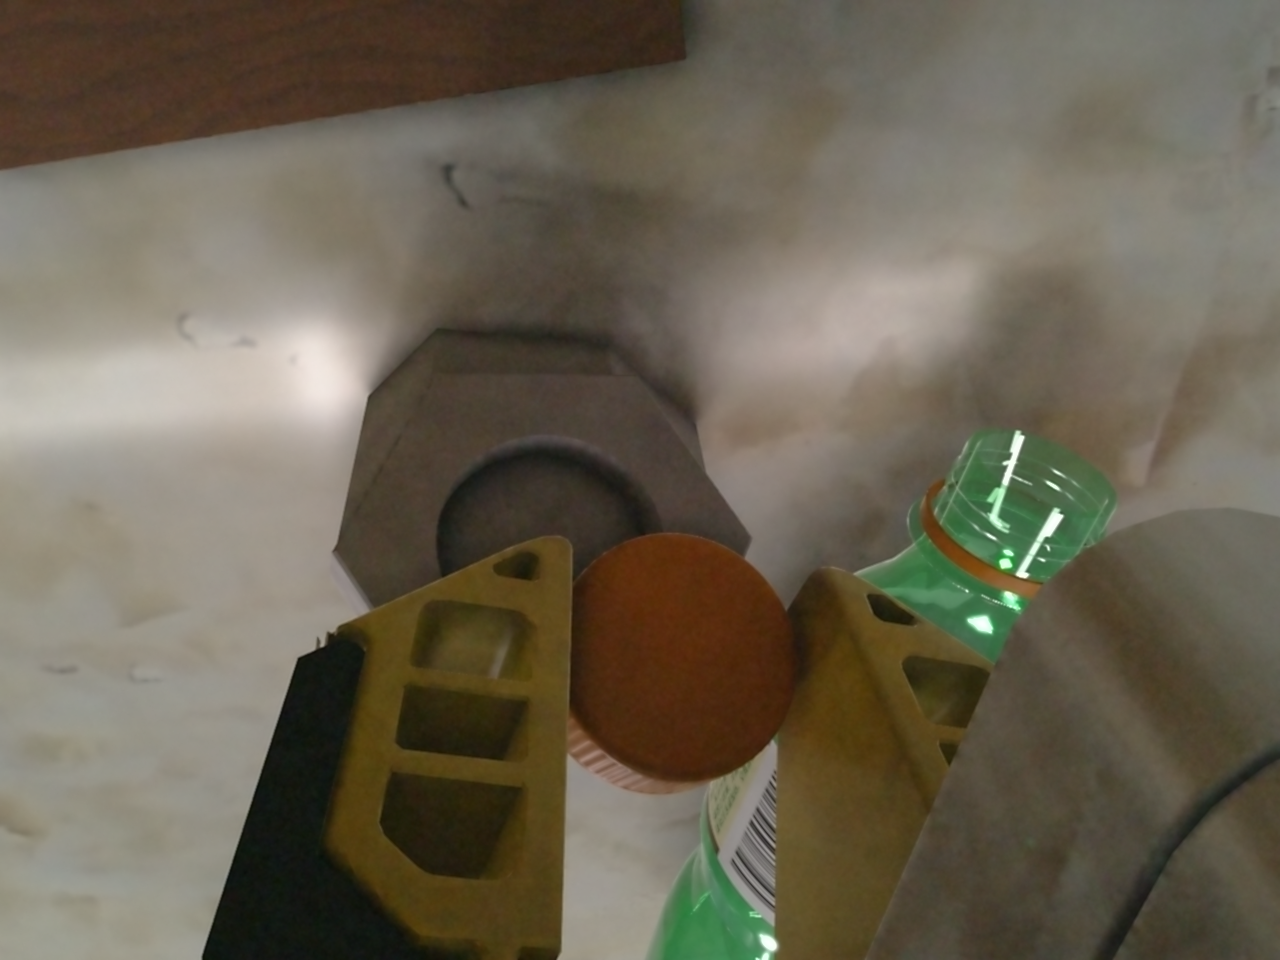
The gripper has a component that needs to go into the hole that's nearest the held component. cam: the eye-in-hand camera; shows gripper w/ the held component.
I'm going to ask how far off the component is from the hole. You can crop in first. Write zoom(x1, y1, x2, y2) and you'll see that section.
zoom(280, 220, 1000, 940)
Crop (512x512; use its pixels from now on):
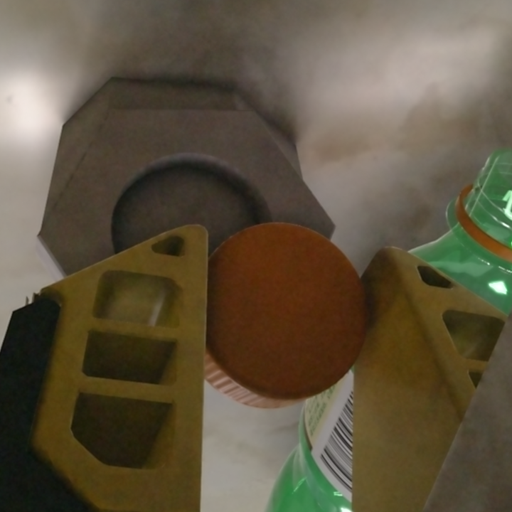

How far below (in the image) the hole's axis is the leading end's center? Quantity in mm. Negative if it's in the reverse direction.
19

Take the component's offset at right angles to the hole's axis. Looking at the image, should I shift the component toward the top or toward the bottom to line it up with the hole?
Shift it toward the top of the image.

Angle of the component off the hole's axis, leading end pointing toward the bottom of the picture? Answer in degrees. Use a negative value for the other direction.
0

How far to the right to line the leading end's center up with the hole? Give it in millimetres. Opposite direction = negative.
-11

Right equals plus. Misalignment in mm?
11 mm
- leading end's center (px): (266, 320)
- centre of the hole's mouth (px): (194, 230)
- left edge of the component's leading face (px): (181, 317)
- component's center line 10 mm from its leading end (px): (281, 310)
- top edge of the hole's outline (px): (196, 153)
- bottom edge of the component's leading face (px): (266, 408)
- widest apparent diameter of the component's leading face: 172 px
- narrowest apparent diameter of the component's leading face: 162 px
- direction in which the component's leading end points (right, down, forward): [-0.24, 0.33, 0.91]
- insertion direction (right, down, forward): [-0.26, 0.32, 0.91]
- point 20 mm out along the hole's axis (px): (216, 197)
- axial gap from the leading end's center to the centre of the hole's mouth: 10 mm
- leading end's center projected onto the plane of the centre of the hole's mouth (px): (252, 329)
